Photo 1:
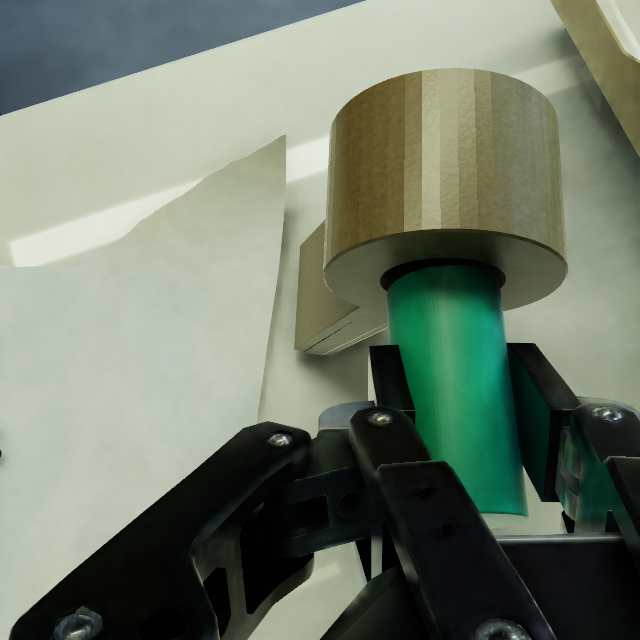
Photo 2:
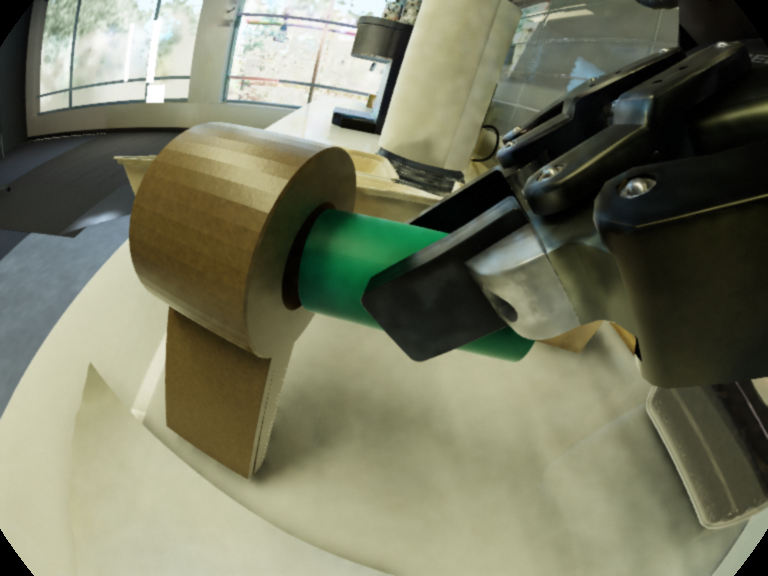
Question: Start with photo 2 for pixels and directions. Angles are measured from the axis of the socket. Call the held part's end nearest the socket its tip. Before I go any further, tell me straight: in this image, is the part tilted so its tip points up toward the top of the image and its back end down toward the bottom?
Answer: No
